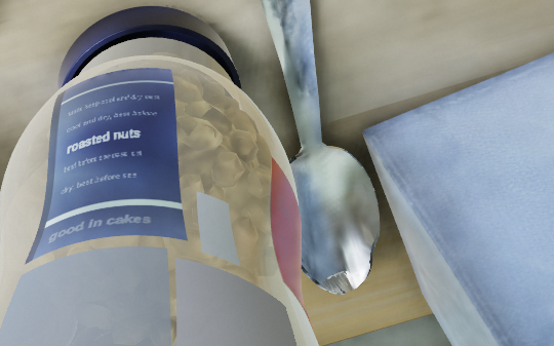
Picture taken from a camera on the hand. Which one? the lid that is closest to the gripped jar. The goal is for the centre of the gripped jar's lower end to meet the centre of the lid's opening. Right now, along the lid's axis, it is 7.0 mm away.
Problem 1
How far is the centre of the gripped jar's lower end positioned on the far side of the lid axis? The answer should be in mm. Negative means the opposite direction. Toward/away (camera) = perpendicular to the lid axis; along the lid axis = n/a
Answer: 0
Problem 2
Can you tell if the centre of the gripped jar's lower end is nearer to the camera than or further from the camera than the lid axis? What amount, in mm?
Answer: 0 mm
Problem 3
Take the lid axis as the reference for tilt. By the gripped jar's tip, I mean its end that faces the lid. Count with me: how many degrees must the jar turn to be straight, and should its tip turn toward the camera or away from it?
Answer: 7 degrees, toward the camera.
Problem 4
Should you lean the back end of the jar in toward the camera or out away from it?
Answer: away
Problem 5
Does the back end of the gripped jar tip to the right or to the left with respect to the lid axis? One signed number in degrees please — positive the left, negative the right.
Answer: +6
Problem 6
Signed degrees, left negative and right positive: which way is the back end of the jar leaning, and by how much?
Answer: -6°
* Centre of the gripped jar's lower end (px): (153, 118)
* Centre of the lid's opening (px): (151, 108)
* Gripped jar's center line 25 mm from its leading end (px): (153, 155)
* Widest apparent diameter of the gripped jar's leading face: 175 px
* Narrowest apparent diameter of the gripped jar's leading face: 154 px
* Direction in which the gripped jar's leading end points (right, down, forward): [-0.01, -0.45, 0.90]
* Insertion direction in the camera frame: [-0.14, -0.53, 0.84]
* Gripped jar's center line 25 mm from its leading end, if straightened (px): (163, 160)
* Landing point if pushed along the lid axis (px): (151, 107)
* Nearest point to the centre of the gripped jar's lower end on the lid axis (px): (154, 119)
